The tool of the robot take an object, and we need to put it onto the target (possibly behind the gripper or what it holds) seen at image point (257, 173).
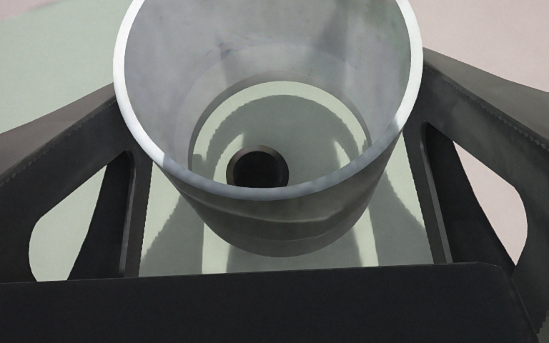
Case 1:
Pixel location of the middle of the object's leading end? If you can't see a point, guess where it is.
(280, 161)
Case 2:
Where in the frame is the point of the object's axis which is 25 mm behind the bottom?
(275, 125)
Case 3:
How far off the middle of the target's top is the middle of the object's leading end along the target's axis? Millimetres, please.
3.4 mm
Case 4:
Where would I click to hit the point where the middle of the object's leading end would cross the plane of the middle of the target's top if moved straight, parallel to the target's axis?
(279, 165)
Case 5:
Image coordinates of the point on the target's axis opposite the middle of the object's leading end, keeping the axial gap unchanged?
(257, 169)
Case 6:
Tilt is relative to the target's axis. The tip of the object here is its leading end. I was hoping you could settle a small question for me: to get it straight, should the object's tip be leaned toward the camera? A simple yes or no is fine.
Yes
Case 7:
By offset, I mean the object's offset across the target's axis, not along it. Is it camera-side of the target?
No.
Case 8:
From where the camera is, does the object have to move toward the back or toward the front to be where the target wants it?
front
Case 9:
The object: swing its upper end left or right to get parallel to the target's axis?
Right
